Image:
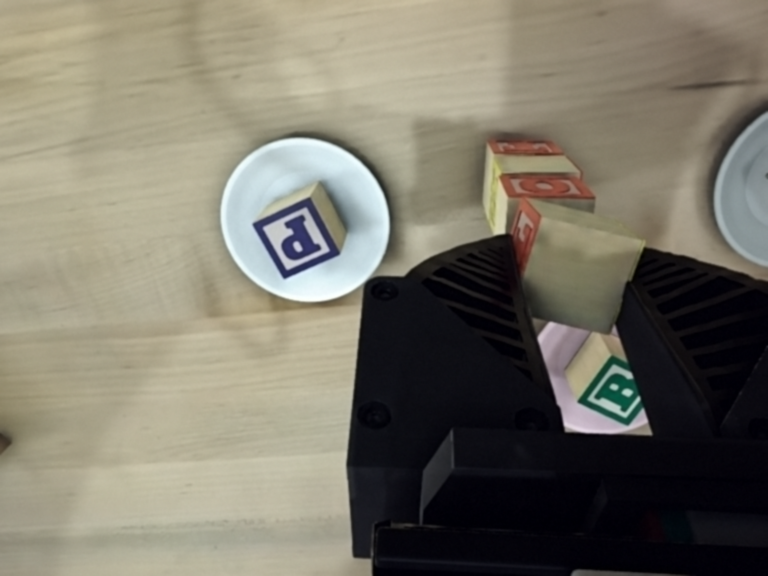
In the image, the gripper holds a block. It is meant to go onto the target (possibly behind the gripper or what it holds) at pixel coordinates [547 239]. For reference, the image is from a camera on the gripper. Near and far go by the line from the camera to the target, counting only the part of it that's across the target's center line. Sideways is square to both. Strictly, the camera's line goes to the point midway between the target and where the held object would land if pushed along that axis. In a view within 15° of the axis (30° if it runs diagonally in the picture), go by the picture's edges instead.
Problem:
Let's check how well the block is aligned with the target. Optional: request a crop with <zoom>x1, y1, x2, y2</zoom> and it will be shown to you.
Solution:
<zoom>440, 110, 610, 280</zoom>
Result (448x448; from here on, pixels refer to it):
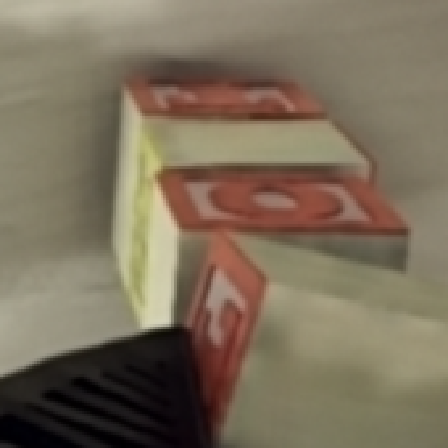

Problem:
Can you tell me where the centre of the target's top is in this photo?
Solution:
(282, 340)

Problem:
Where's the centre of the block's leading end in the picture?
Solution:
(300, 370)

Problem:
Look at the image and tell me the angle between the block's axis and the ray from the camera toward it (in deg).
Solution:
19.4°

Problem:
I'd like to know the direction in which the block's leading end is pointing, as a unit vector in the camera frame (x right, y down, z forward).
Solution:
[0.04, -0.31, 0.95]

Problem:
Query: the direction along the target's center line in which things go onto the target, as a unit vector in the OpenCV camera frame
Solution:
[0.06, -0.39, 0.92]

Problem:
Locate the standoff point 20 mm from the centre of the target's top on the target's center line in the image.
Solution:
(312, 395)

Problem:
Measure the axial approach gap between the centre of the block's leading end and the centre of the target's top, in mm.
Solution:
12 mm

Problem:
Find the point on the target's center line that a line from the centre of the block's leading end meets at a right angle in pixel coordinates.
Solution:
(299, 371)

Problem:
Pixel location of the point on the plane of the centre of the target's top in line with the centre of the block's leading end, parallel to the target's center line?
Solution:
(283, 339)

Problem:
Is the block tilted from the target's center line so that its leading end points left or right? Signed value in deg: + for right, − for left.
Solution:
-3.3

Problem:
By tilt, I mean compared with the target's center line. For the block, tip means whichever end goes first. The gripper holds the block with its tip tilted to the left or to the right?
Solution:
The tip is tilted to the left.

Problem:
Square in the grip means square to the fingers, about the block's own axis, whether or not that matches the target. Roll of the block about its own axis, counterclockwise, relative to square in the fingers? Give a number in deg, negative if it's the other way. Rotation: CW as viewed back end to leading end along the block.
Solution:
-11.5

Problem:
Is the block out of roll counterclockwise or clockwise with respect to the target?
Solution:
Clockwise

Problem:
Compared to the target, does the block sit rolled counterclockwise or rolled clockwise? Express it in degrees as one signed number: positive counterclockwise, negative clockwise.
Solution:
-12.7

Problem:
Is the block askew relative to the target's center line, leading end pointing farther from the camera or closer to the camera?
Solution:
Farther
